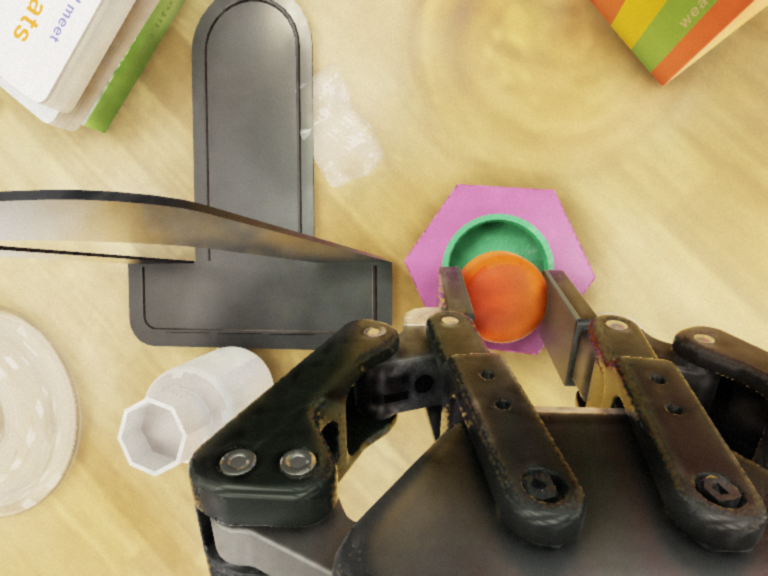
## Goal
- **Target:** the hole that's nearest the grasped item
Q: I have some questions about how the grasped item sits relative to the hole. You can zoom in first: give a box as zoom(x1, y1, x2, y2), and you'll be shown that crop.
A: zoom(380, 150, 650, 420)
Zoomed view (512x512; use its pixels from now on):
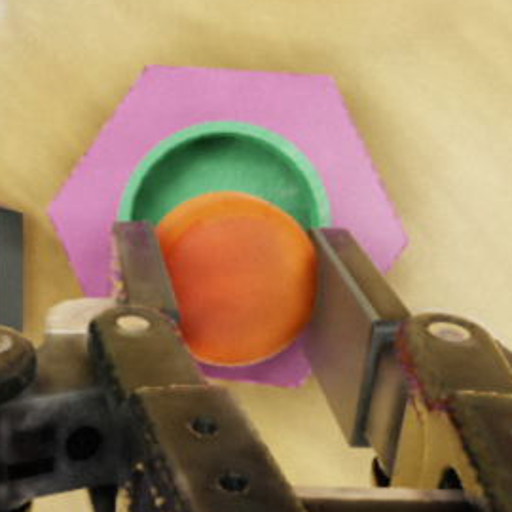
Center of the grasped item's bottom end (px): (220, 271)
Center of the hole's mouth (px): (221, 225)
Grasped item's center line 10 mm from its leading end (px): (233, 284)
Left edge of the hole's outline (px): (128, 225)
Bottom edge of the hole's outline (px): (221, 318)
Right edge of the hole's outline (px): (318, 225)
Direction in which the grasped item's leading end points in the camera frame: [0.00, -0.22, 0.98]
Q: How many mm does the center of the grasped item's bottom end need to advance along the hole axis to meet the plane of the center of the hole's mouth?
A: Hard to tell when looking along the axis: roughly 2 to 22 mm. A side view would settle it.
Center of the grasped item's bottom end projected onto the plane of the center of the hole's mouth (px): (218, 269)
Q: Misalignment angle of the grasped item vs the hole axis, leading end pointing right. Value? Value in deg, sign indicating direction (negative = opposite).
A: -10
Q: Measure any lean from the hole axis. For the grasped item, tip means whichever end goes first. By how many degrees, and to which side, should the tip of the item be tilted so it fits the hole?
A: 10° to the right
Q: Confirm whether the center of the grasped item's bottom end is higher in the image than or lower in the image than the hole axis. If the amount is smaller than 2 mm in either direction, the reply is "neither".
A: Lower
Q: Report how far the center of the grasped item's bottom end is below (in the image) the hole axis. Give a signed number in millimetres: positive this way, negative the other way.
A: 8.2
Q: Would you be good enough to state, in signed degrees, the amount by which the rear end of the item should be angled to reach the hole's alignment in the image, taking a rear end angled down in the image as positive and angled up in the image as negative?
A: -10°
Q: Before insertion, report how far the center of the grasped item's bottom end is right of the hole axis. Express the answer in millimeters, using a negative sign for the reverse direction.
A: -0.5
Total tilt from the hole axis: 14°
